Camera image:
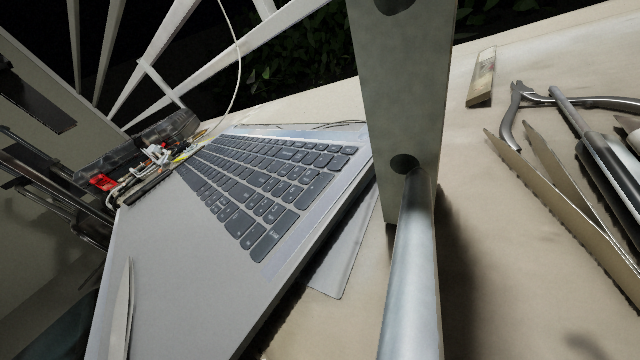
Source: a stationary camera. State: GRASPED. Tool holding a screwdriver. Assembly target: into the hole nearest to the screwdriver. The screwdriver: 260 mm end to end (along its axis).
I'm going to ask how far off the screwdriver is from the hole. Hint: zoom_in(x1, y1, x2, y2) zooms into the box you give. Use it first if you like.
zoom_in(360, 130, 460, 230)
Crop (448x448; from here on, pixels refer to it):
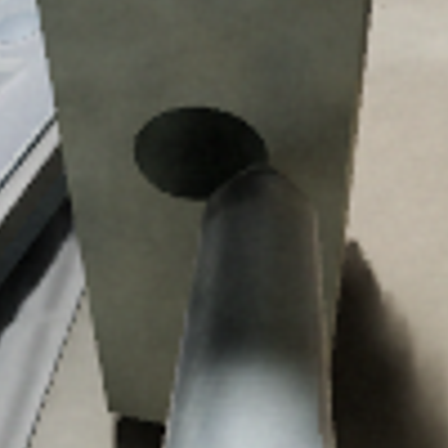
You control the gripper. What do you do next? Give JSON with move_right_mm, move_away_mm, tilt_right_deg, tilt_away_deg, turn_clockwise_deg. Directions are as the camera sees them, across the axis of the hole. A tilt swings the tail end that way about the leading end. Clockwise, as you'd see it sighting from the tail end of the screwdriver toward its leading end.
{"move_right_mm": -5.0, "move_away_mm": 0.0, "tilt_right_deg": -2, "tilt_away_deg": 20, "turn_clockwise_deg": 0}
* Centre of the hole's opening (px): (198, 156)
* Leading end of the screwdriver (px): (260, 175)
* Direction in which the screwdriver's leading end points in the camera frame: [0.42, -0.44, 0.79]
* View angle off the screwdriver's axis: 23°
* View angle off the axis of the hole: 43°
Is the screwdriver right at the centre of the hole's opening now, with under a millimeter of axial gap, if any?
Yes
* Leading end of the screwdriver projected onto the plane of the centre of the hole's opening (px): (261, 168)
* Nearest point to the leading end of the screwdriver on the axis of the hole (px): (196, 163)
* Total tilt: 20°
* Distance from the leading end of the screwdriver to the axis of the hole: 0.005 m
